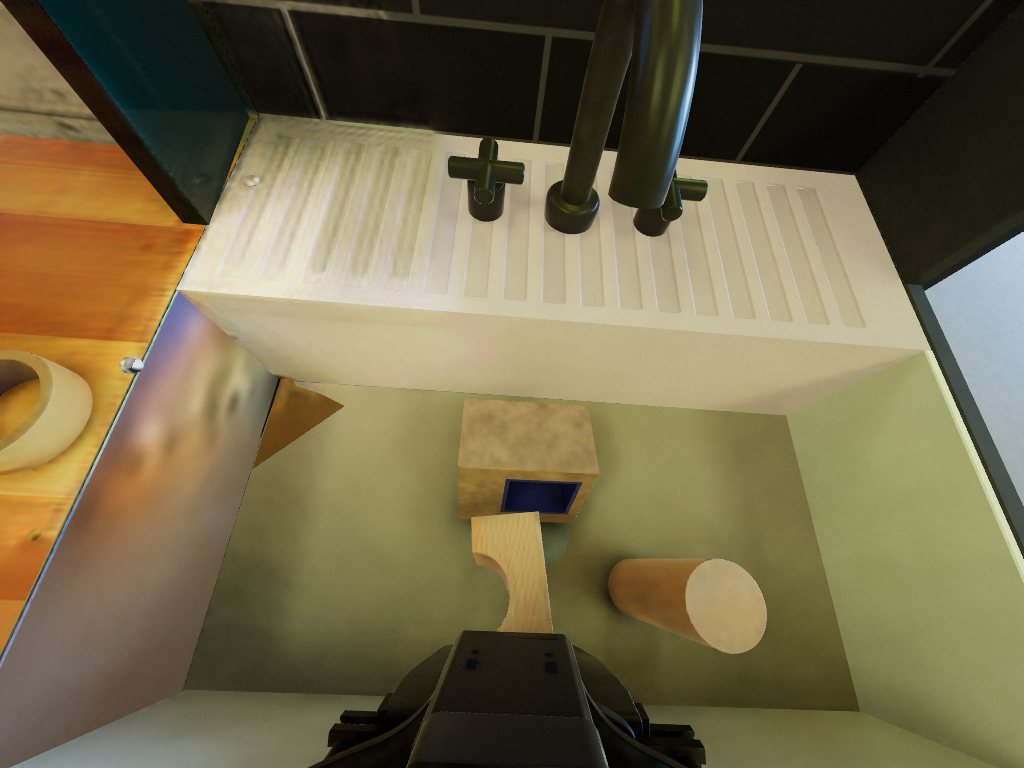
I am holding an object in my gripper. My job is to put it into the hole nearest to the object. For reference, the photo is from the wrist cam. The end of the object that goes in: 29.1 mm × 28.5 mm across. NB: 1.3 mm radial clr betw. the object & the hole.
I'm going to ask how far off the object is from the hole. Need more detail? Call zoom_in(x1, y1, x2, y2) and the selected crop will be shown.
zoom_in(390, 420, 650, 680)
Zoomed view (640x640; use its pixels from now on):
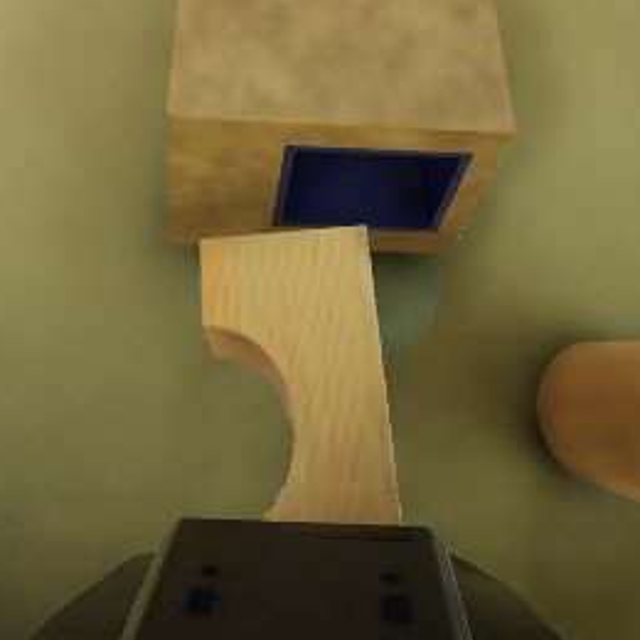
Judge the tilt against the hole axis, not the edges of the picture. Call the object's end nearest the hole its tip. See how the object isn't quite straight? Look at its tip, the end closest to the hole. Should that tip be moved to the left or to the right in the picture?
Right
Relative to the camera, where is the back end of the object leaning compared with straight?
Away from the camera
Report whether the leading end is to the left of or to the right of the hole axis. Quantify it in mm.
left, 16.2 mm
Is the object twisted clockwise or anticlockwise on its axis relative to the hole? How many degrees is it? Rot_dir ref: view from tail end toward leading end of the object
anticlockwise, 5.7 degrees
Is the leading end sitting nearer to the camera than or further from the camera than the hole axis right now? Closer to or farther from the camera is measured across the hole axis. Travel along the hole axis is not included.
nearer
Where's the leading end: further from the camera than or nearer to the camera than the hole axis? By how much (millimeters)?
nearer, 5.0 mm
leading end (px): (283, 254)
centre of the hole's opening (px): (366, 192)
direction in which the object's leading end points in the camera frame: [-0.09, -0.82, 0.56]
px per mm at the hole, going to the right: 5.0
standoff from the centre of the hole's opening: 14.5 mm
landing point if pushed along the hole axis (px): (284, 181)
